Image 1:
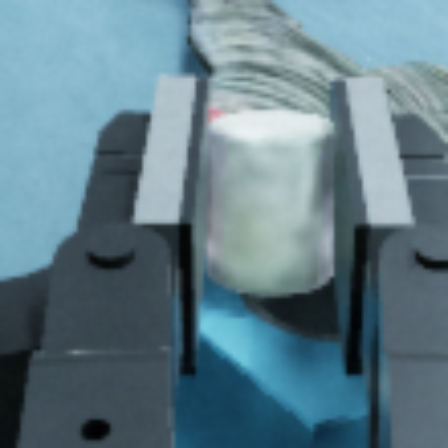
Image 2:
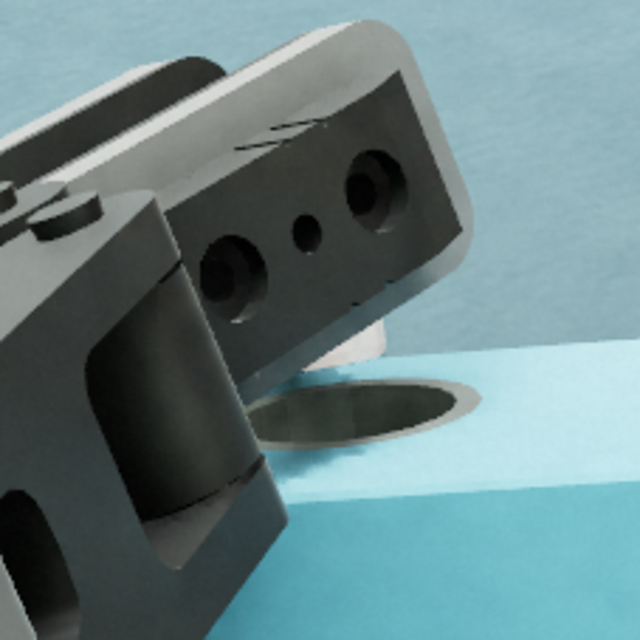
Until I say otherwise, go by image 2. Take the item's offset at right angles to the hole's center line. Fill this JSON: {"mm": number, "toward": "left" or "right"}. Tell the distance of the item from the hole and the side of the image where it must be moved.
{"mm": 4.7, "toward": "right"}
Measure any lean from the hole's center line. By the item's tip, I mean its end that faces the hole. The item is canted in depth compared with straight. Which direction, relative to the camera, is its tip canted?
Toward the camera
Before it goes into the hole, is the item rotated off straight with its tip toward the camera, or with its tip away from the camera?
It's rotated with its tip toward the camera.
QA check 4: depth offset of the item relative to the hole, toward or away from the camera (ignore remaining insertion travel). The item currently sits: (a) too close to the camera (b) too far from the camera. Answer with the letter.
b
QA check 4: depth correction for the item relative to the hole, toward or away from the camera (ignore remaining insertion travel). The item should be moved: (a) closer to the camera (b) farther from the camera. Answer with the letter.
a
